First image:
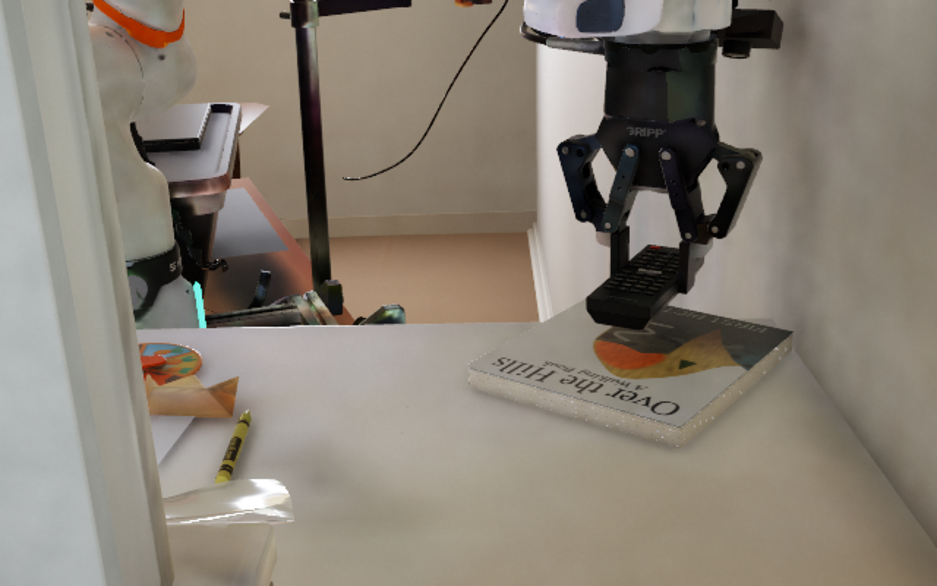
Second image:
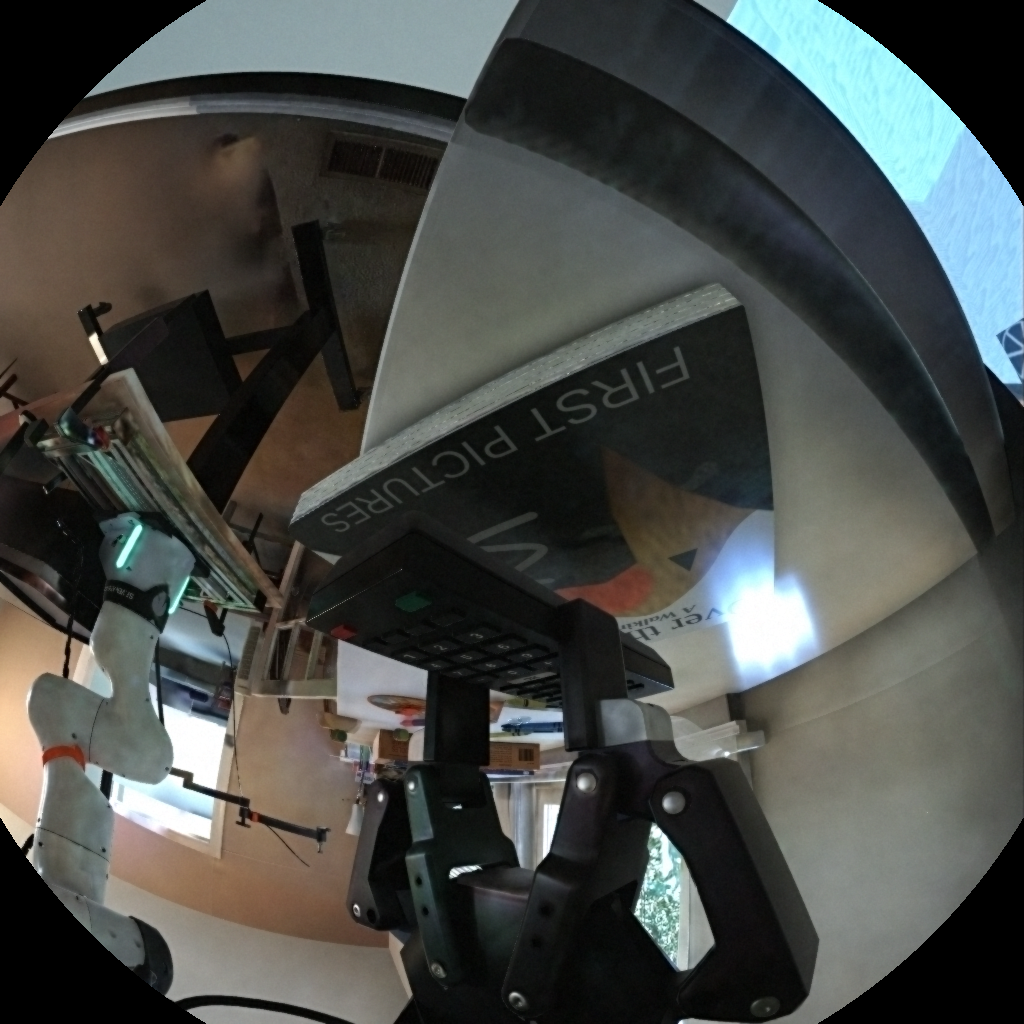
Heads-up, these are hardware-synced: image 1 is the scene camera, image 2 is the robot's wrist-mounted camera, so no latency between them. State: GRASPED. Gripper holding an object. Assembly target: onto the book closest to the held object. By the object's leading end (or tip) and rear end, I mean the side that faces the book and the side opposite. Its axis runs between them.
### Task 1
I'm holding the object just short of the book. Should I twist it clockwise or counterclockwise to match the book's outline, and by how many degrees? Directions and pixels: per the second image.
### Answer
Clockwise, 9 degrees.
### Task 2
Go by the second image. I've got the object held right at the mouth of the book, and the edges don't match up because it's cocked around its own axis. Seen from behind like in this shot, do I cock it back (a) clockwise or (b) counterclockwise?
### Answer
a
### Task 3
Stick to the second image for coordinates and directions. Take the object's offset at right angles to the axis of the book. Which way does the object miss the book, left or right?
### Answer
left
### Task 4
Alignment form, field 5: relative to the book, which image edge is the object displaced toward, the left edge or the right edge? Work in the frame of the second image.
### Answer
Left edge
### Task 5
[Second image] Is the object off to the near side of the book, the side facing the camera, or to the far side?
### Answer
near
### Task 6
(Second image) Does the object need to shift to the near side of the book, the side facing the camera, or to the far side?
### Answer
far
